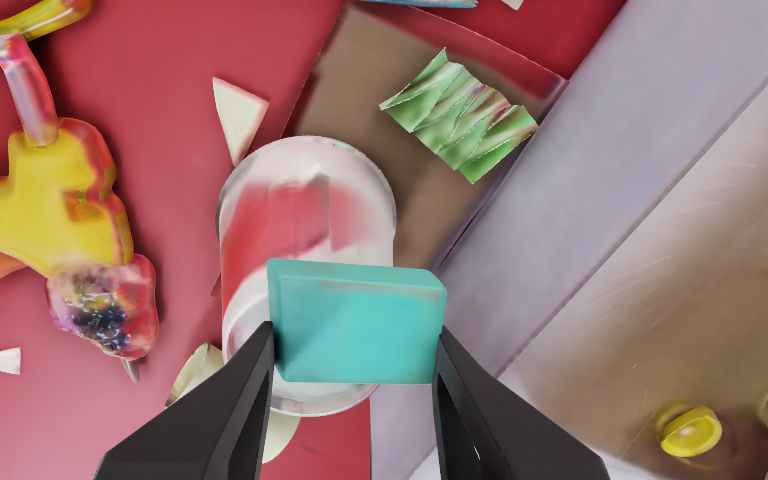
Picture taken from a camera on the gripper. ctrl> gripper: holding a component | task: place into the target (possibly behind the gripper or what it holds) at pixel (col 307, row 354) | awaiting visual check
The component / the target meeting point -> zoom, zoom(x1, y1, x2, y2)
zoom(130, 80, 530, 480)
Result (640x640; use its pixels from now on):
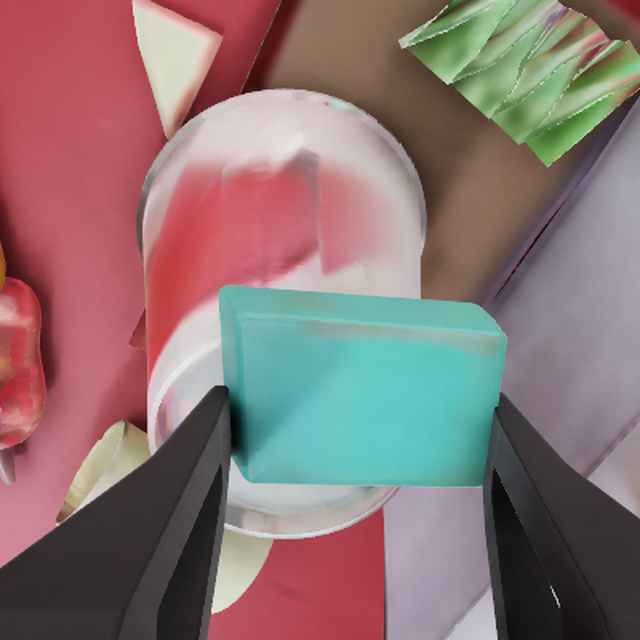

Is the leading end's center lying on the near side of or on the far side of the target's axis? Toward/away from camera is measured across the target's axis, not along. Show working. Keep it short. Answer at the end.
Leading end at (351, 376), target at (283, 439)
Gap along the axis ≈ 3.8 mm
Pushed straight in, it lands at (351, 363)
Its miss has a component of 79.5 px to the near side
Scale that way ≈ 4.1 px/mm
Offset = 79.5 / 4.1 = 19.4 mm
=> Near side

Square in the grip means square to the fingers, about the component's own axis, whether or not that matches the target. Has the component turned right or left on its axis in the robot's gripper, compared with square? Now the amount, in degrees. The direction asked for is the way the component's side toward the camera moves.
0°

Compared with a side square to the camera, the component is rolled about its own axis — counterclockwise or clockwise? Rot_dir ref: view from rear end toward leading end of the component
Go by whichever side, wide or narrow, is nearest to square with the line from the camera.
Clockwise

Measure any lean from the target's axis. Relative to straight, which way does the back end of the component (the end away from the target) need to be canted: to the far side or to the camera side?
Camera side

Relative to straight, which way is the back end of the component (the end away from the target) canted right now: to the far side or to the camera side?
Far side

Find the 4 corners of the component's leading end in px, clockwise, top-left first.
(218, 283), (488, 289), (467, 457), (227, 455)

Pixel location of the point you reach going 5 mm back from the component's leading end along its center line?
(351, 394)

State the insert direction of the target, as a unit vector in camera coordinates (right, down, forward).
[-0.04, -0.51, 0.86]

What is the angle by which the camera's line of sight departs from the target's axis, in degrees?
41

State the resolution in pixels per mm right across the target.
5.1

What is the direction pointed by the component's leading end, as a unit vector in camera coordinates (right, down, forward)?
[-0.05, -0.55, 0.83]

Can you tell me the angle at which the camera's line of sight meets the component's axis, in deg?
40

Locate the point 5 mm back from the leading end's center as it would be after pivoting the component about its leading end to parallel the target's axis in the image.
(351, 393)

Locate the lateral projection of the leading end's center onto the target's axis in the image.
(281, 453)

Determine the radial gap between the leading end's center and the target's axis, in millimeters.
22.8
